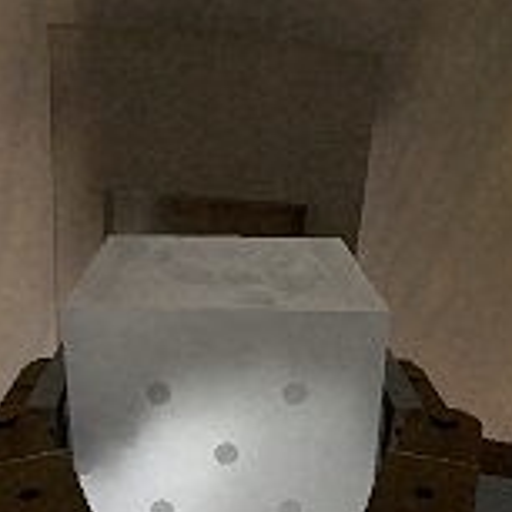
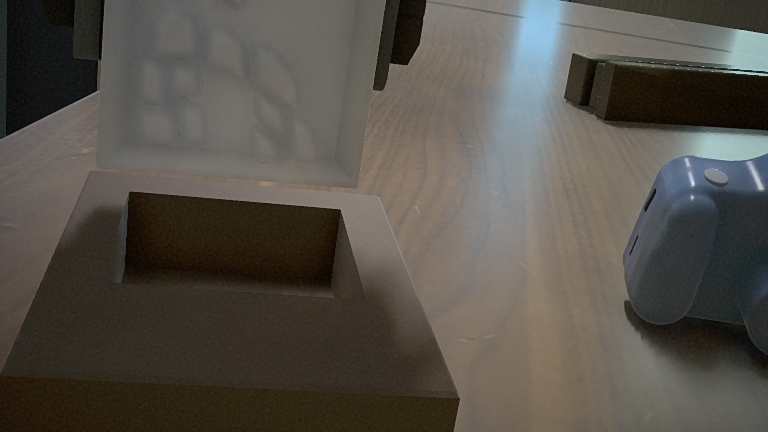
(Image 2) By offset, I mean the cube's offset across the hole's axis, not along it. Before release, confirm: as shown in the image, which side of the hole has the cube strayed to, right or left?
Left
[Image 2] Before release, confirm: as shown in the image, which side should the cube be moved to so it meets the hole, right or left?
Right
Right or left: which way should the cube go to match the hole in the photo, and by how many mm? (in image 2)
Right, 4.9 mm
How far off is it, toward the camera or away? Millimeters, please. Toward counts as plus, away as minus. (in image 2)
-4.2 mm
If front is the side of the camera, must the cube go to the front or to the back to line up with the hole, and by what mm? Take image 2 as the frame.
To the front, 4.2 mm.
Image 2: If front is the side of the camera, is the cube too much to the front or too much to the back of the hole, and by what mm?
Too much to the back, 4.2 mm.
